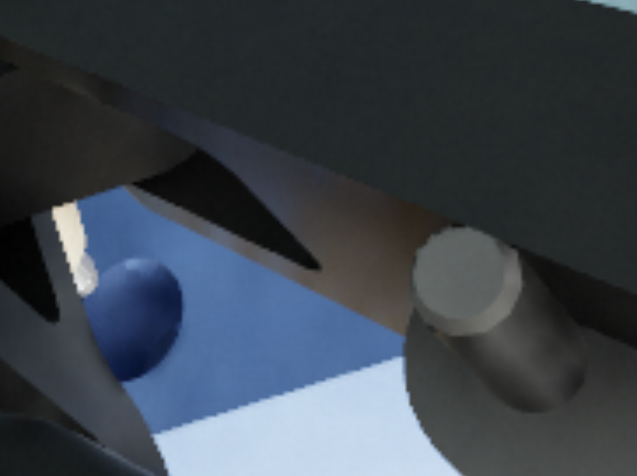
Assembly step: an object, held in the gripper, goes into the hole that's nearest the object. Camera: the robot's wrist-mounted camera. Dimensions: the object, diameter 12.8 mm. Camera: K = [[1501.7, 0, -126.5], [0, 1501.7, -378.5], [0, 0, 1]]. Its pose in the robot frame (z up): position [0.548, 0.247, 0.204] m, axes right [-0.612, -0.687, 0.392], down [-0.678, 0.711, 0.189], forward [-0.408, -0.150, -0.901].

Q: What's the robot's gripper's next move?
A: It's lined up and straight, so guide it straight in.
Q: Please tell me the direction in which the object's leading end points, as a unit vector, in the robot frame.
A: [-1.00, 0.01, -0.02]
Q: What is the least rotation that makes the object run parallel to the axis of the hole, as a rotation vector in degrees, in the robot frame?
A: [0, 1, 0]
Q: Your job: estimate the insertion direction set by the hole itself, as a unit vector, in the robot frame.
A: [-1.00, 0.00, 0.00]
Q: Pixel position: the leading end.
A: (86, 283)
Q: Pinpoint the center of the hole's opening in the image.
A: (128, 318)
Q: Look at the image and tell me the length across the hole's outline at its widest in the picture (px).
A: 131
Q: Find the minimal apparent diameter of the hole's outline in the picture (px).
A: 100
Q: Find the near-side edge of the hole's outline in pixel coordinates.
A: (167, 353)
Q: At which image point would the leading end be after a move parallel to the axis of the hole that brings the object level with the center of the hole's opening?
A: (129, 322)
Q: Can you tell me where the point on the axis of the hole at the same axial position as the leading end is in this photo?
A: (85, 280)
